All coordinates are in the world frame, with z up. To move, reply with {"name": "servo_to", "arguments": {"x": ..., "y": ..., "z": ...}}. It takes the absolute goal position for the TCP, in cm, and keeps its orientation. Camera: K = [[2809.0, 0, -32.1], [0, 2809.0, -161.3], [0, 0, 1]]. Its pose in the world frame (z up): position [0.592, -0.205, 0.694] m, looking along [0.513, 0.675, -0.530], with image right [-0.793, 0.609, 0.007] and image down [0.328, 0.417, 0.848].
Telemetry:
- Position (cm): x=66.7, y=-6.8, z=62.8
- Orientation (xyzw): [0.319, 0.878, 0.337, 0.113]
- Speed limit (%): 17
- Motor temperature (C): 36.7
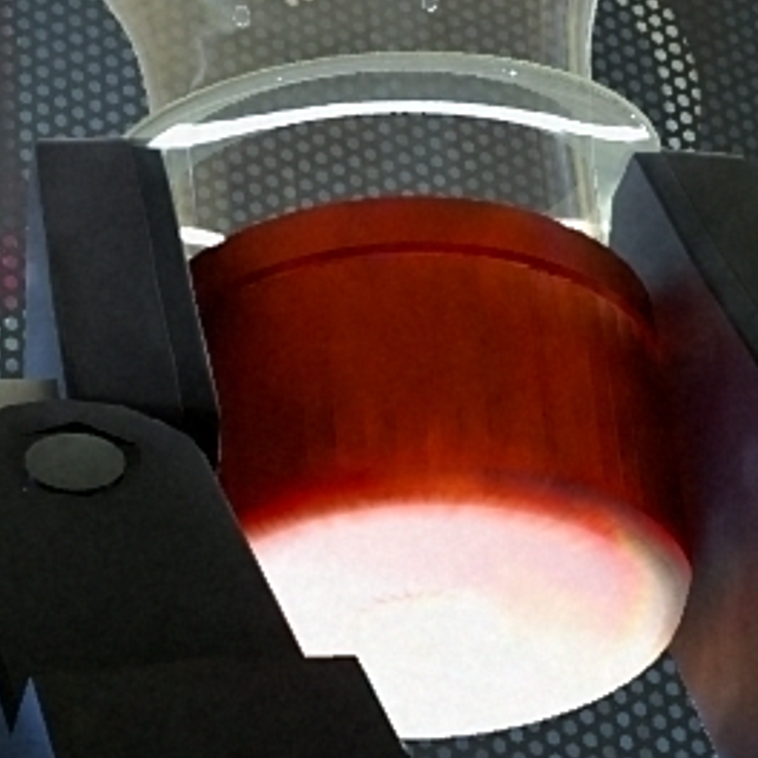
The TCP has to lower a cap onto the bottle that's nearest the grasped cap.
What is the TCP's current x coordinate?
66.7 cm

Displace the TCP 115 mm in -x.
{"name": "servo_to", "arguments": {"x": 55.2, "y": -6.8, "z": 62.8}}

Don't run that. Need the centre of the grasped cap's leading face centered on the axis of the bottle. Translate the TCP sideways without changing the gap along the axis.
{"name": "servo_to", "arguments": {"x": 66.7, "y": -6.8, "z": 62.8}}
